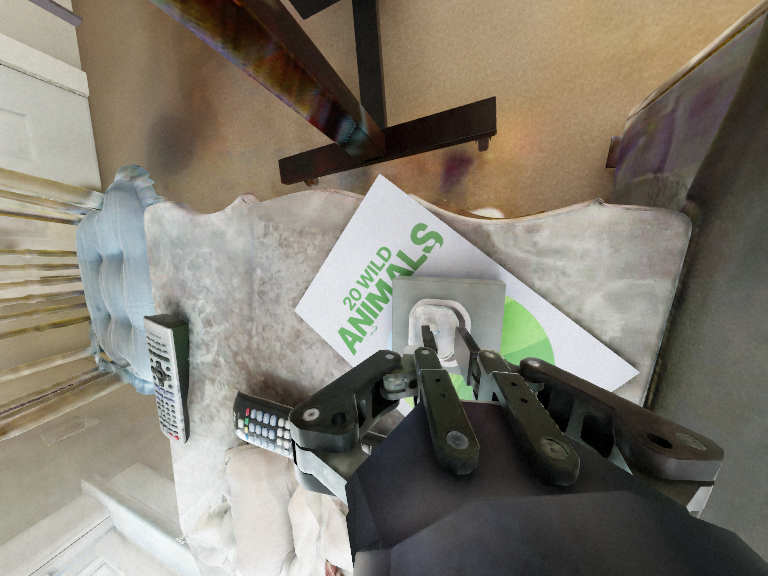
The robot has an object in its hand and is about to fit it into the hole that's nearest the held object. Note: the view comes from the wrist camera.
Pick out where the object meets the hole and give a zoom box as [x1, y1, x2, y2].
[380, 280, 490, 390]
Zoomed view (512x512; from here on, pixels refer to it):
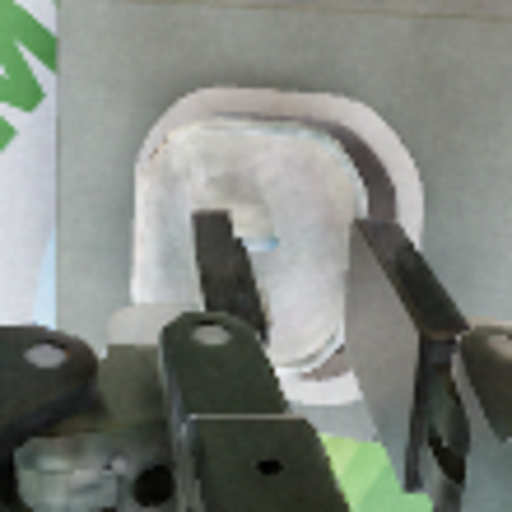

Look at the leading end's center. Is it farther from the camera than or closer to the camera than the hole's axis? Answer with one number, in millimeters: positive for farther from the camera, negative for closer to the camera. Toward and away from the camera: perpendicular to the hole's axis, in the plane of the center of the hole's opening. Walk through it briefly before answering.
Leading end at [245, 243], hole at [270, 247]
Gap along the axis ≈ 4.5 mm
Pushed straight in, it lands at [250, 234]
Its miss has a component of 3.5 px closer to the camera
Scale that way ≈ 6.01 px/mm
Offset = 3.5 / 6.01 = 0.6 mm
So: -0.6

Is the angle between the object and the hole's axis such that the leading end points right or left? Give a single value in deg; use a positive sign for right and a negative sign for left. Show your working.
Leading end at [245, 243]
10 mm back along its center line: [251, 269]
If it were straight, that would be at [235, 266]
The difference has a component of 15.7 px right
At about 7.18 px/mm, that's 15.7 / 7.18 = 2.2 mm
Its rear end leans asin(2.2 / 10) = 13° that way, so its leading end points left
So: -13

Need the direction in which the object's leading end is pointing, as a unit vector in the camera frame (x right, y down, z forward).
[0.12, -0.19, 0.98]

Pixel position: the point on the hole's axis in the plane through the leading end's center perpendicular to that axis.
[266, 256]
